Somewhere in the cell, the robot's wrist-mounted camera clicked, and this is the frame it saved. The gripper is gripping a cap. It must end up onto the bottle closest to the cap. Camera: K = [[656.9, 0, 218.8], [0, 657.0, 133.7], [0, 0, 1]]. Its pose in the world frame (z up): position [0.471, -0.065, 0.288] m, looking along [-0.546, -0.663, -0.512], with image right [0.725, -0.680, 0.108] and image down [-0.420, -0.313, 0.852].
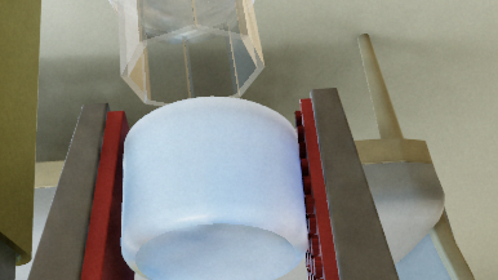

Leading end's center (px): [211, 146]
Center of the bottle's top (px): [193, 72]
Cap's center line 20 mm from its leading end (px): [215, 246]
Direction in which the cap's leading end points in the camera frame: [-0.04, -0.82, 0.57]
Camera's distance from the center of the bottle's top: 12.2 cm
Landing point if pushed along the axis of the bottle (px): [205, 91]
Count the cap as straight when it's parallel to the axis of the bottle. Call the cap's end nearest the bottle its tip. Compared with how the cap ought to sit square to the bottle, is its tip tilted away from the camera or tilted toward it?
Away from the camera
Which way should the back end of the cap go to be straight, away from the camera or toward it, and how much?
Away from the camera, 4 degrees.
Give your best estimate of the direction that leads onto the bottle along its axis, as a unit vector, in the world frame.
[0.00, 0.00, -1.00]
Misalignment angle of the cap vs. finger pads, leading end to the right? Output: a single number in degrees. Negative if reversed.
-1
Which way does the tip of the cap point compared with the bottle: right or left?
Right
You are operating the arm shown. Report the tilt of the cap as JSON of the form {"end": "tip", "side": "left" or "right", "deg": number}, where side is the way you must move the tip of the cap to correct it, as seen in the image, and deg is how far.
{"end": "tip", "side": "left", "deg": 4}
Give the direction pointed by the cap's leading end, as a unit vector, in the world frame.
[0.01, -0.10, -1.00]
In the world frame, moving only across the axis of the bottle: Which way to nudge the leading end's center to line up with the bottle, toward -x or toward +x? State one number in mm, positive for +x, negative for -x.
+3
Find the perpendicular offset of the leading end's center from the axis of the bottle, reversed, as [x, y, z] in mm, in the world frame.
[3.0, 6.0, 0.0]
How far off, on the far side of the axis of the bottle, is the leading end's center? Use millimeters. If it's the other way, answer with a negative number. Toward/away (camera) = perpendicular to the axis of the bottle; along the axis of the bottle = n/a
+7
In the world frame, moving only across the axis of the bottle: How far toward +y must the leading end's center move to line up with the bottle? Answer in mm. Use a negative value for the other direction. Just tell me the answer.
+6
